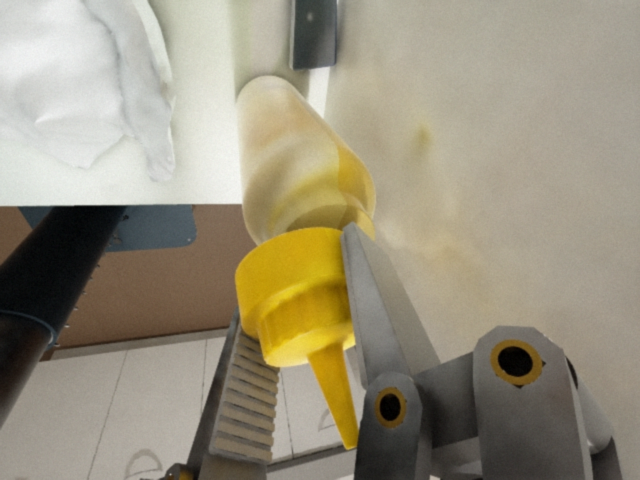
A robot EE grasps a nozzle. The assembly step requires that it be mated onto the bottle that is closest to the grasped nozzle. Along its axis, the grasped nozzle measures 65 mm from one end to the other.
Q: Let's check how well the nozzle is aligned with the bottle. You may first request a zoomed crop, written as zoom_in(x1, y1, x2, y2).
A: zoom_in(120, 110, 490, 480)
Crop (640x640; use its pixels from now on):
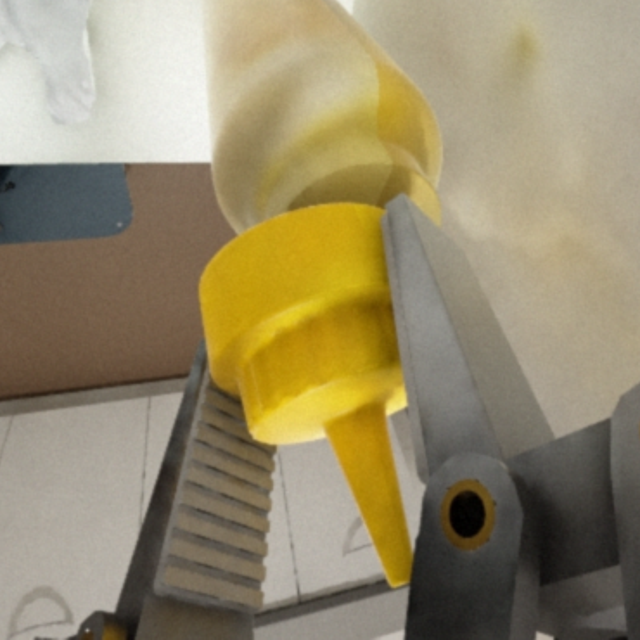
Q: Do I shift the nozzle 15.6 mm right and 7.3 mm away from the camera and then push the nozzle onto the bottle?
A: No. Tilt the nozzle's tail end 15 degrees toward the camera, pivoting on its leading end. Then make that move, and slide it straight on.
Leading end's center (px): (309, 273)
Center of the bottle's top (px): (360, 239)
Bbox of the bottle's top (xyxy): [272, 162, 443, 300]
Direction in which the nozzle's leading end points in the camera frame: [-0.30, -0.78, 0.56]
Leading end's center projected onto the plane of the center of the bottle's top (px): (300, 239)
